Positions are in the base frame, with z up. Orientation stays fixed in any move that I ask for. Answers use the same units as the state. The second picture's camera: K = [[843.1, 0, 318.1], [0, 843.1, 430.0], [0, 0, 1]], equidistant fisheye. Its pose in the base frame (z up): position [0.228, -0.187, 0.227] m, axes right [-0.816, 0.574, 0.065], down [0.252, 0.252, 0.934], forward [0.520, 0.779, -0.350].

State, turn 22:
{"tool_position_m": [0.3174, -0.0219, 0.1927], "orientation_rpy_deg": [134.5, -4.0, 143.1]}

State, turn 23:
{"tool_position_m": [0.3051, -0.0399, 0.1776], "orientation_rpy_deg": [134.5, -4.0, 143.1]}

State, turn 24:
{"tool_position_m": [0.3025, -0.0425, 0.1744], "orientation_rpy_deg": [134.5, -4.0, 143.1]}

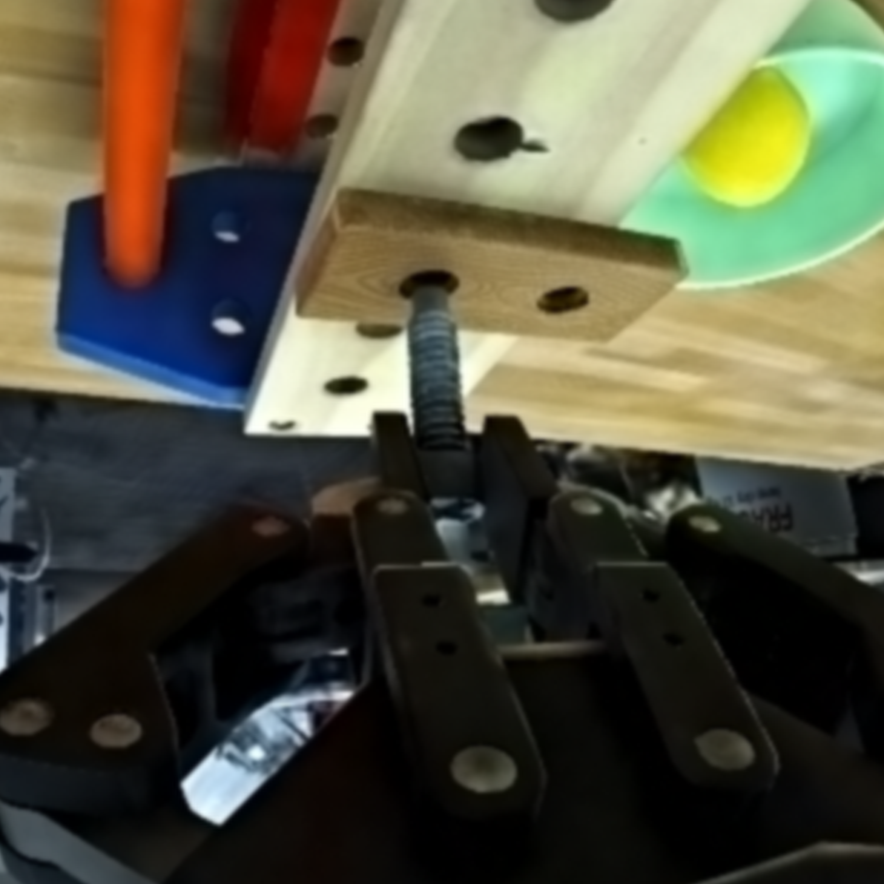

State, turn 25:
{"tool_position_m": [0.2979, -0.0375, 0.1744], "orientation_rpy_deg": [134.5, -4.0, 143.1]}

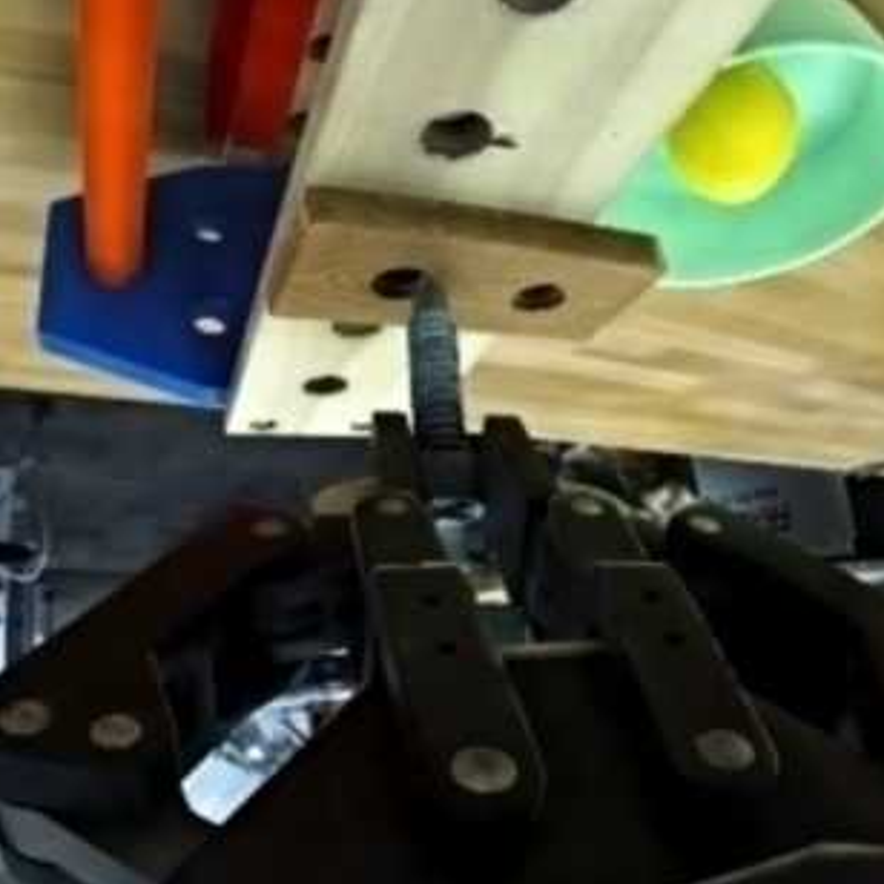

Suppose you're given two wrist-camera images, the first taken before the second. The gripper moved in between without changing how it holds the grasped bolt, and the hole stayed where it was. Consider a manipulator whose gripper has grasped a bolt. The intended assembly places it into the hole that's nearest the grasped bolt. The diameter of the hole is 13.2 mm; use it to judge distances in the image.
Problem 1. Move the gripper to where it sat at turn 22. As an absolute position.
[0.3174, -0.0219, 0.1927]

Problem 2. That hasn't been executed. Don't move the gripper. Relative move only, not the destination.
[0.0000, 0.0000, 0.0000]
